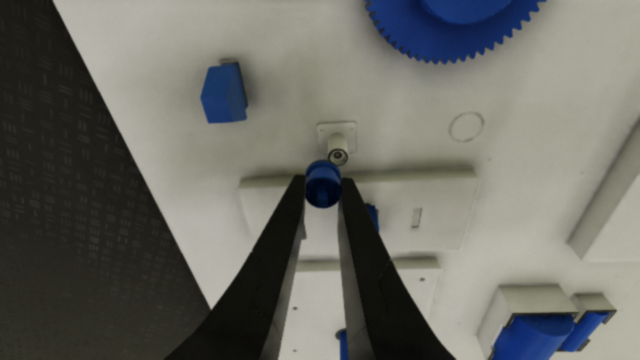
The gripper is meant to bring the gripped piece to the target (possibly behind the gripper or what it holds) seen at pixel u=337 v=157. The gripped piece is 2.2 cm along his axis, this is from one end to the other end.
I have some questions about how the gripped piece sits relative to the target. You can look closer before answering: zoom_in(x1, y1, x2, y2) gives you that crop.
zoom_in(270, 120, 380, 230)
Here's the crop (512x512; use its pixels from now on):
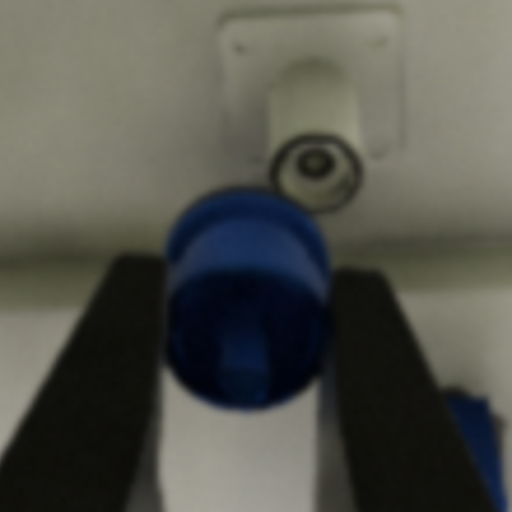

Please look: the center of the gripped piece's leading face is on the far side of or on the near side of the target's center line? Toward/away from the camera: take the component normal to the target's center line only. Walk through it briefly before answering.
Leading end at x=246, y=260, target at x=316, y=176
Gap along the axis ≈ 6.8 mm
Pushed straight on, it lands at x=247, y=218
Its miss has a component of 41.5 px to the far side
Scale that way ≈ 9.3 px/mm
Offset = 41.5 / 9.3 = 4.5 mm
So: far side

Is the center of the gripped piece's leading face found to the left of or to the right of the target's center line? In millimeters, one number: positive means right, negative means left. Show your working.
Leading end at x=246, y=260, target at x=316, y=176
Gap along the axis ≈ 6.8 mm
Pushed straight on, it lands at x=247, y=218
Its miss has a component of 69.0 px left
Scale that way ≈ 11.01 px/mm
Offset = 69.0 / 11.01 = 6.3 mm
So: -6.3

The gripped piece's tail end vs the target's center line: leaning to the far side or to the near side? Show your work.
If it were straight, the gripped piece would be seen about 35° from end-on
It's seen about 25° from end-on
Its tail end leans 35 - 25 = 10° to the near side, so its leading end points to the far side
So: near side

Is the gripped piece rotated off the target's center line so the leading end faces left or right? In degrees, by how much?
left, 1°
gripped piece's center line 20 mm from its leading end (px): x=244, y=371
